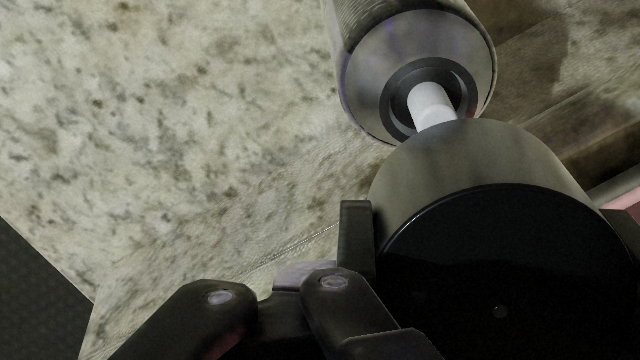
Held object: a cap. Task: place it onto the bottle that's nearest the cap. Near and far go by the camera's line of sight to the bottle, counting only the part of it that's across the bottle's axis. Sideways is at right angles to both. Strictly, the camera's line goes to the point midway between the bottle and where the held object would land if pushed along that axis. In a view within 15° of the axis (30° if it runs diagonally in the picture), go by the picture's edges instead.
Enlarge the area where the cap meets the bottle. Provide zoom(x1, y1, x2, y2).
zoom(290, 50, 600, 360)
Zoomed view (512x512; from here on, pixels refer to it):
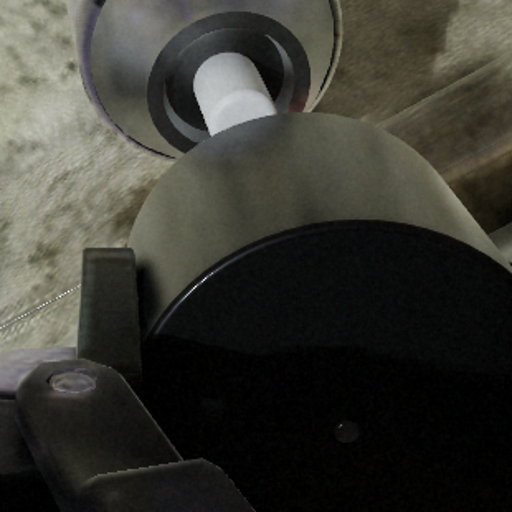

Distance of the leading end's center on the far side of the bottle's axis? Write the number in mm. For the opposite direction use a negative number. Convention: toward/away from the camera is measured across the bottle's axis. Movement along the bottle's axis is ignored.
8.4

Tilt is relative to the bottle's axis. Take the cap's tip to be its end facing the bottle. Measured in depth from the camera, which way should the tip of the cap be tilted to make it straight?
Toward the camera

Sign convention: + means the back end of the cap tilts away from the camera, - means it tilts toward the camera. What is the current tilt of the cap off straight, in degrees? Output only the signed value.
-14

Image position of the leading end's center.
[294, 276]

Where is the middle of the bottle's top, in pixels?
[244, 124]

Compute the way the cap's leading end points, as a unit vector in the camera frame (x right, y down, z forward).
[0.06, -0.33, 0.94]

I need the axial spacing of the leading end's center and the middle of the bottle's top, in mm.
33.8 mm

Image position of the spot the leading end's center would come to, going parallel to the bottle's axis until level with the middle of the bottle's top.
[248, 167]

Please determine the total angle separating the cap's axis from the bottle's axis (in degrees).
14°
